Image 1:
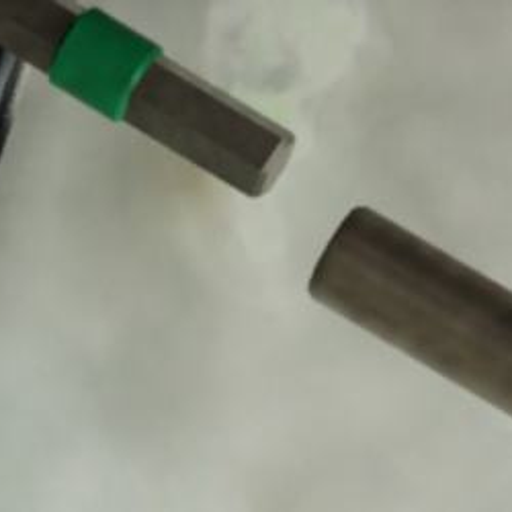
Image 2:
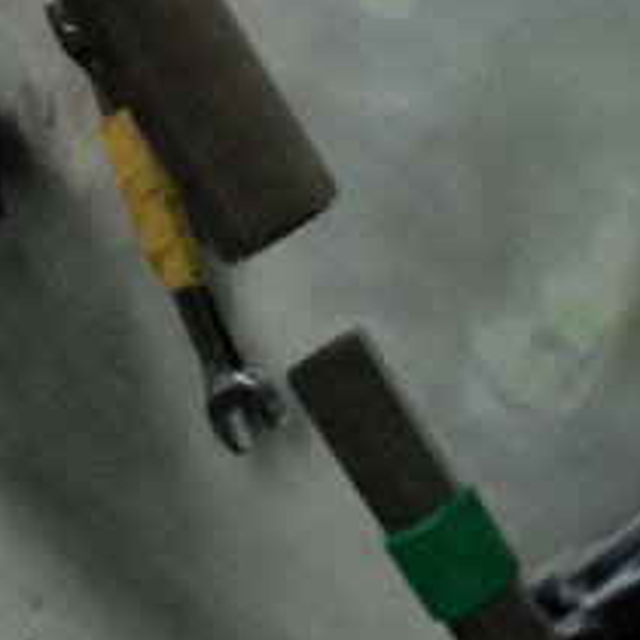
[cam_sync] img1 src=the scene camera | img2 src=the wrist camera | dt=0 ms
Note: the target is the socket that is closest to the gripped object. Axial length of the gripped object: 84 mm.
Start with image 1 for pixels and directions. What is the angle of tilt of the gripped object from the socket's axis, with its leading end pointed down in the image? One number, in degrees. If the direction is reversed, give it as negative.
1
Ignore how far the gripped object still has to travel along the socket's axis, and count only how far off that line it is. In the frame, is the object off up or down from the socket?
up
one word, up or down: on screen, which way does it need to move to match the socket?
down
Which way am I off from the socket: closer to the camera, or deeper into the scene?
Deeper into the scene.
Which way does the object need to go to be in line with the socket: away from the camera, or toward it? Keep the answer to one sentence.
It needs to go toward the camera.
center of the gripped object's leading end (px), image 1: [277, 168]
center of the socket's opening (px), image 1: [333, 249]
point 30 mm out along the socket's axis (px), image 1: [111, 119]
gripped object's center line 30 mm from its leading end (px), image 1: [59, 37]
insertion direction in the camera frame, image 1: [0.85, 0.51, -0.13]
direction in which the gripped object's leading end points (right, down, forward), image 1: [0.85, 0.52, -0.12]
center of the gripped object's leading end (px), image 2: [322, 347]
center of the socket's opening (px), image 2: [285, 231]
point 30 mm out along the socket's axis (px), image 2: [462, 506]
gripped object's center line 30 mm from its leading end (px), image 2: [487, 606]
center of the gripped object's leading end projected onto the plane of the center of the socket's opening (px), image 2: [260, 251]
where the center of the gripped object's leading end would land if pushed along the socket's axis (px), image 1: [357, 215]
